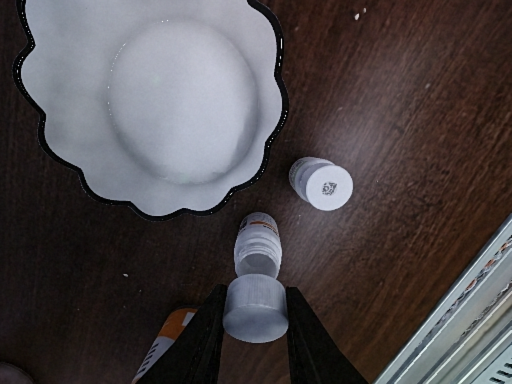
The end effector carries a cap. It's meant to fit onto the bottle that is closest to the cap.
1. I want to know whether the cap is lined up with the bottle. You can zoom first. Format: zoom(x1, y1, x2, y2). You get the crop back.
zoom(210, 230, 320, 340)
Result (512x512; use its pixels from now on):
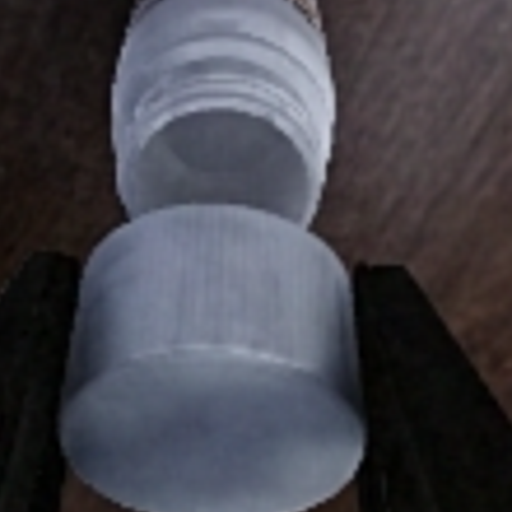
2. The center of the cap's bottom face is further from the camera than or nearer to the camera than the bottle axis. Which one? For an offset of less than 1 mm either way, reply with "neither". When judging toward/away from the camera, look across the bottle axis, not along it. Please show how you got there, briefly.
Leading end at (215, 295), bottle at (219, 188)
Gap along the axis ≈ 13.8 mm
Pushed straight on, it lands at (218, 208)
Its miss has a component of 20.5 px further from the camera
Scale that way ≈ 6.9 px/mm
Offset = 20.5 / 6.9 = 3.0 mm
=> further
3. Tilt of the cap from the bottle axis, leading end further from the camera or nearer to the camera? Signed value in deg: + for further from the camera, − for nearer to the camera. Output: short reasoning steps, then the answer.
If it were straight, the cap would be seen about 43° from end-on
It's seen about 56° from end-on
Its tail end leans 56 - 43 = 13° further from the camera, so its leading end points nearer to the camera
=> -13
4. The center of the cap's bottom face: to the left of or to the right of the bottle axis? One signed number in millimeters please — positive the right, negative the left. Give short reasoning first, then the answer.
Leading end at (215, 295), bottle at (219, 188)
Gap along the axis ≈ 13.8 mm
Pushed straight on, it lands at (218, 208)
Its miss has a component of 0.6 px to the left
Scale that way ≈ 8.0 px/mm
Offset = 0.6 / 8.0 = 0.1 mm
=> -0.1
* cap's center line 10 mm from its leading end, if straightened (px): (213, 376)
